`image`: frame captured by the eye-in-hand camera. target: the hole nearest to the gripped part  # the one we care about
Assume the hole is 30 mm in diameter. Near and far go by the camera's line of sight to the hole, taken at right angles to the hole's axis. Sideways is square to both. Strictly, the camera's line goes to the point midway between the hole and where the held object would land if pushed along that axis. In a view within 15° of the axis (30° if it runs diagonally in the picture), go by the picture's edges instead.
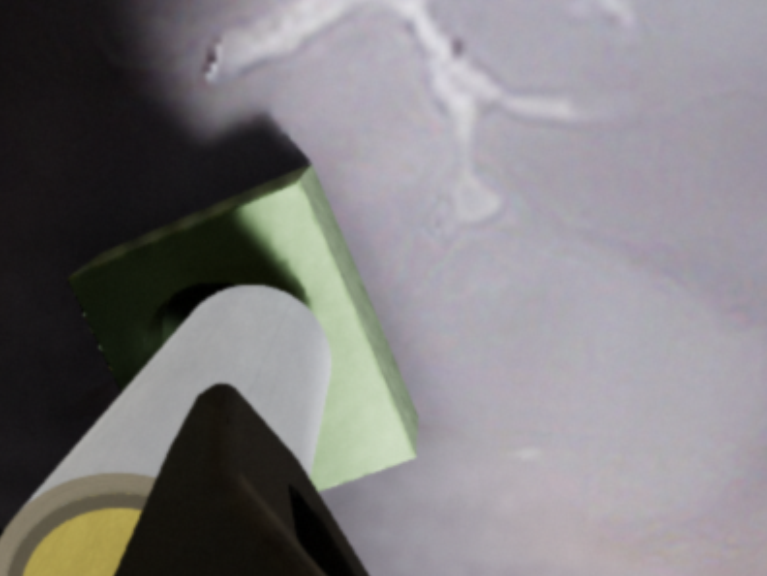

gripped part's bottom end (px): (252, 362)
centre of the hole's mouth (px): (217, 357)
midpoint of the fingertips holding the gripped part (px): (130, 497)
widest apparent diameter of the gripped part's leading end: 156 px
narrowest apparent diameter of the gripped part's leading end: 151 px
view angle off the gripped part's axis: 14°
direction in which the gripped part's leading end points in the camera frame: [0.16, -0.28, 0.95]
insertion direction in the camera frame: [0.20, -0.34, 0.92]
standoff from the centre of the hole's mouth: 11 mm
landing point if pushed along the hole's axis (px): (260, 346)
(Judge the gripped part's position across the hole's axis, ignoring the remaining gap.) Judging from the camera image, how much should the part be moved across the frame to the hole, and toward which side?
6 mm toward the left
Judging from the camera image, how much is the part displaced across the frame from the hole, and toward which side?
6 mm toward the right
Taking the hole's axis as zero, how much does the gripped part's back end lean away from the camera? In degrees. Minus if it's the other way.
-4
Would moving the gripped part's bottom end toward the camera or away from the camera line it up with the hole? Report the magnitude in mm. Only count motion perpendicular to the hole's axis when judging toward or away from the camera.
6 mm away
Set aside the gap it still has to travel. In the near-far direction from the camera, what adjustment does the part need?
Move it farther from the camera.
